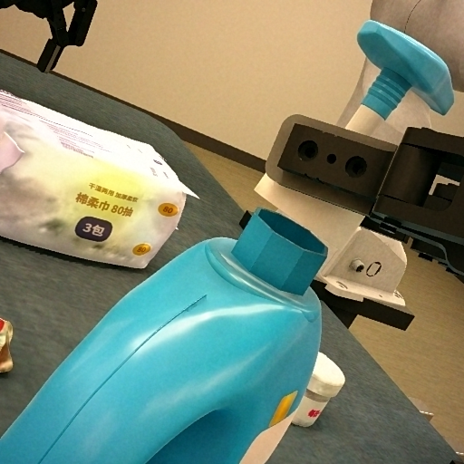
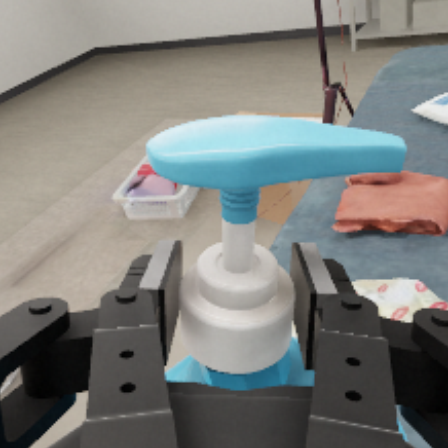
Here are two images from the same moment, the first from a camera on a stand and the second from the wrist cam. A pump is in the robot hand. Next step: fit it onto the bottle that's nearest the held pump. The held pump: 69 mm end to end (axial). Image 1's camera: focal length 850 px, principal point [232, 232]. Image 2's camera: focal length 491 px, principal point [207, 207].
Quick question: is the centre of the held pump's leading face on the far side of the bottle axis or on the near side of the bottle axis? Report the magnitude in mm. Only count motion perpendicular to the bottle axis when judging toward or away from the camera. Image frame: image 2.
0 mm
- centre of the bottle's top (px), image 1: [292, 231]
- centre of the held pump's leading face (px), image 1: [297, 220]
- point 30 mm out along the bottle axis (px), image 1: [338, 154]
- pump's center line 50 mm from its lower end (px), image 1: [385, 94]
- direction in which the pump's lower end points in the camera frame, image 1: [-0.57, 0.82, 0.09]
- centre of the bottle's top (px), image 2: [239, 339]
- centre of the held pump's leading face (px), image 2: [235, 329]
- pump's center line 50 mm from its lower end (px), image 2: [239, 193]
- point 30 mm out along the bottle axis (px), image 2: [221, 267]
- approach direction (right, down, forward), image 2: [0.21, 0.84, 0.51]
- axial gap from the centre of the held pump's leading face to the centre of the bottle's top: 4 mm
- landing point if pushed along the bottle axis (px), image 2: [238, 338]
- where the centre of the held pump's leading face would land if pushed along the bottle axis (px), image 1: [291, 230]
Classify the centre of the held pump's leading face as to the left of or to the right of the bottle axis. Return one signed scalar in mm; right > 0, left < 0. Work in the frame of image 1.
0
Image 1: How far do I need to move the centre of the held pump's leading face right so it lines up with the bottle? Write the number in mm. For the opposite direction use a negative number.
0
